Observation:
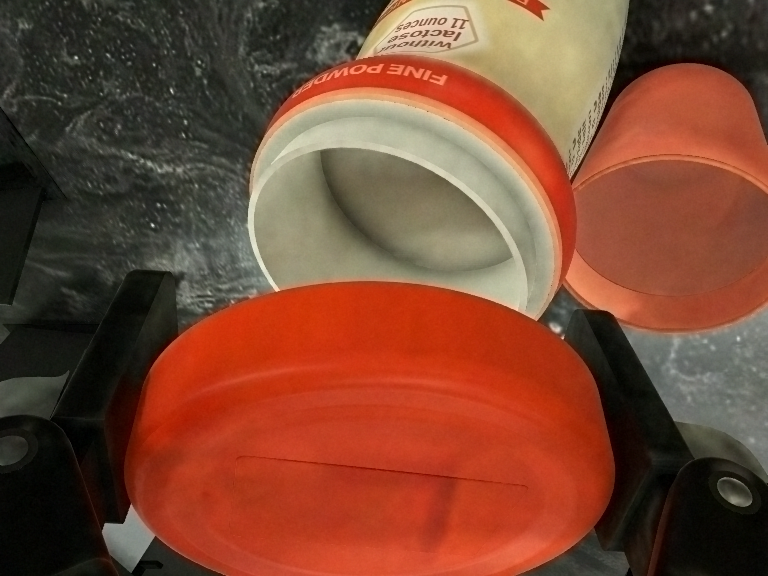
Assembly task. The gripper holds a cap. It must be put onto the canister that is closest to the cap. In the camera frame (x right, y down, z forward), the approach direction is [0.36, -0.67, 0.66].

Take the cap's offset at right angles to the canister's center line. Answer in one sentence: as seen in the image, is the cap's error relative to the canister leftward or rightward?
Its error is rightward.
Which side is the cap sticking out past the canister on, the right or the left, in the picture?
right
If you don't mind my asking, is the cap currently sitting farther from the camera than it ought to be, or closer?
closer
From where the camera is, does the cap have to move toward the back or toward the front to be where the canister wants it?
back
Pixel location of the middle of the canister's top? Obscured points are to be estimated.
[379, 271]
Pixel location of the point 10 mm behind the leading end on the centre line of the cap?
[370, 493]
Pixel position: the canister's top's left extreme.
[247, 205]
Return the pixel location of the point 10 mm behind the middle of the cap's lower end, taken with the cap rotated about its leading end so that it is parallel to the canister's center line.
[347, 489]
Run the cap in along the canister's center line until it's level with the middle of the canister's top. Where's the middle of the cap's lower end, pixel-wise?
[442, 278]
